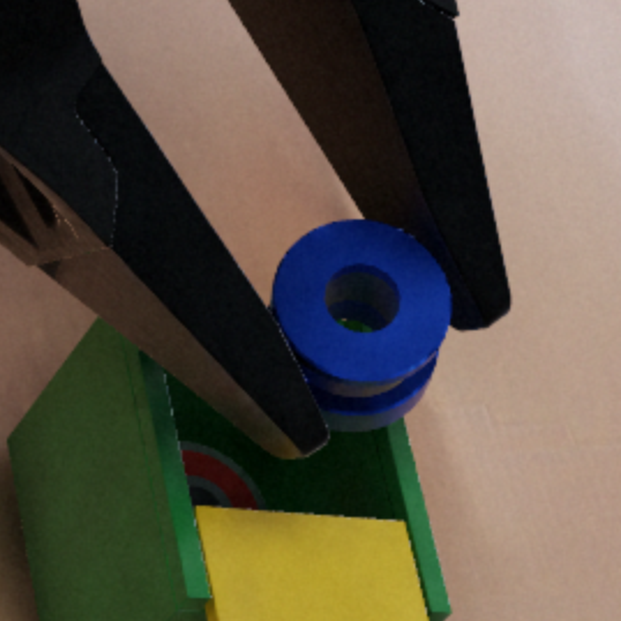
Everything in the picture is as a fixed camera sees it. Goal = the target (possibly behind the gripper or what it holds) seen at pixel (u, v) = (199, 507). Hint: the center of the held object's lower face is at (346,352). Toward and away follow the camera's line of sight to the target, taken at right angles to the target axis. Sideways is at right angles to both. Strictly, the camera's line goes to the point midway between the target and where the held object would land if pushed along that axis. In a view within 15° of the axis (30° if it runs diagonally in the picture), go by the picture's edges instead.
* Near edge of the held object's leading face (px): (299,418)
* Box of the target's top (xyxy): [126, 440, 271, 576]
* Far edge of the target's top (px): (238,462)
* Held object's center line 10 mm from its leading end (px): (357,314)
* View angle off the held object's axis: 27 deg
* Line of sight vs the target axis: 41 deg
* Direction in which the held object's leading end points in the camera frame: [-0.13, 0.44, 0.89]
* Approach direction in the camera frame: [-0.46, 0.55, 0.70]
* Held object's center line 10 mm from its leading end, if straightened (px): (387,304)
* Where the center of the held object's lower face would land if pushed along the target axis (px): (225,497)
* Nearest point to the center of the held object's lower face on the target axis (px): (321,362)
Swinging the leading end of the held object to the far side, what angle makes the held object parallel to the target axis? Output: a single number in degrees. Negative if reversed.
-20
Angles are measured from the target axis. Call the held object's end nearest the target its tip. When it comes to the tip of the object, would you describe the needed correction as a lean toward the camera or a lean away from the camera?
Toward
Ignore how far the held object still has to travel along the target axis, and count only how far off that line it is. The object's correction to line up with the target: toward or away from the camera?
Toward
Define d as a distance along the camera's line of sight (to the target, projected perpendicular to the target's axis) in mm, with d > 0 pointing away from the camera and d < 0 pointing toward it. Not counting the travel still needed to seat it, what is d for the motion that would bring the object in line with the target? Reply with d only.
-3.8
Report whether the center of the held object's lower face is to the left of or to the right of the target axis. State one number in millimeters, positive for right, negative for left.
1.5
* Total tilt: 23 deg
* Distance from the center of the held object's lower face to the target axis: 4.1 mm
